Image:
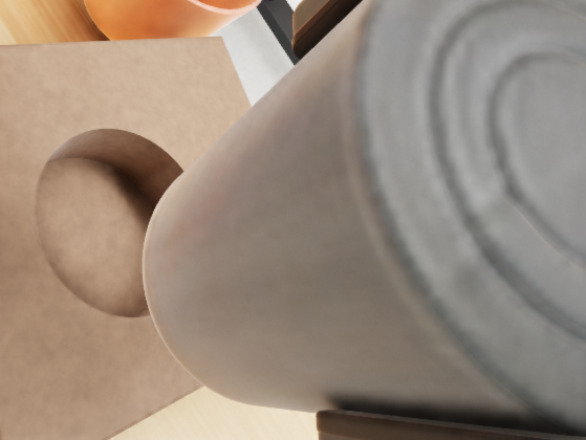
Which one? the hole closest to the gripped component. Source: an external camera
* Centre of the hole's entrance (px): [127, 217]
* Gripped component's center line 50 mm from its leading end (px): [481, 192]
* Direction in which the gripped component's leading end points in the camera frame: [-0.32, 0.35, 0.88]
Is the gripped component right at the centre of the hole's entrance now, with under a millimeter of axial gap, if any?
No
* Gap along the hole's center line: 0.038 m
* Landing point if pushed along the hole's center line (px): [147, 309]
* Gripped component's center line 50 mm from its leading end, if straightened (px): [556, 166]
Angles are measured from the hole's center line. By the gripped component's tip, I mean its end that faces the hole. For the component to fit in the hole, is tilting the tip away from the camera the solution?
No
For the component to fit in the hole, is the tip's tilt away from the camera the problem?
Yes
